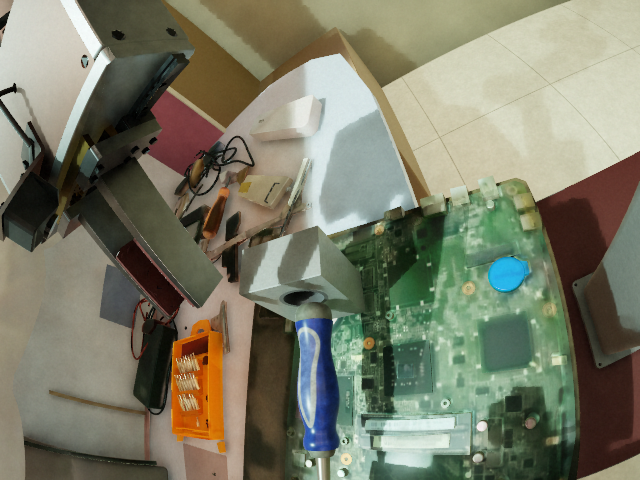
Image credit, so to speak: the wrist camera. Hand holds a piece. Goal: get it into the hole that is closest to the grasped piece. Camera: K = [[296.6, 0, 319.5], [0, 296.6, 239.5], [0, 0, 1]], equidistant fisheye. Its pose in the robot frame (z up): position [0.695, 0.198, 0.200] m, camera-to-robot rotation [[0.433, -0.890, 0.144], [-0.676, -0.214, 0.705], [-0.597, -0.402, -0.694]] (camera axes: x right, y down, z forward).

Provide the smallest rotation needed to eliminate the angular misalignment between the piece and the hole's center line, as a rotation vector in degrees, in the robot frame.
[-2, 3, 2]
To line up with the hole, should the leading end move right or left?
Left
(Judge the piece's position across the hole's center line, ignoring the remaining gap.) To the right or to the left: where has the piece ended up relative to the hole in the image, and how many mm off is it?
To the right, 5.6 mm
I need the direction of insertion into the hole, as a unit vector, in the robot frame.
[0.80, 0.60, 0.00]
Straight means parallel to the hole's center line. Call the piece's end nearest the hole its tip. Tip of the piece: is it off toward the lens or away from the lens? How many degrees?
Toward the lens, 4°
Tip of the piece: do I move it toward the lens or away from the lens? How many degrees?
Away from the lens, 4°
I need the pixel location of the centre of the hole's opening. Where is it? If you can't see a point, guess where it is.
(303, 298)
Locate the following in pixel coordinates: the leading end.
(313, 303)
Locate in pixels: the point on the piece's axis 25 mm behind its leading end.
(315, 343)
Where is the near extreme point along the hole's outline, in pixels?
(303, 291)
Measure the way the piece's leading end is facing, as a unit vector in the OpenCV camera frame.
[-0.06, -0.88, 0.47]
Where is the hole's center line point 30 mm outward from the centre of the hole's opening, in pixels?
(305, 346)
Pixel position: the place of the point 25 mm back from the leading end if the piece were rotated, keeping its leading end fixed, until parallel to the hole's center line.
(314, 342)
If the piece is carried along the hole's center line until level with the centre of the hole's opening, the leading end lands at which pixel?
(312, 299)
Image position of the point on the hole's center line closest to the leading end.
(303, 302)
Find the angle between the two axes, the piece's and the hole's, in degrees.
4
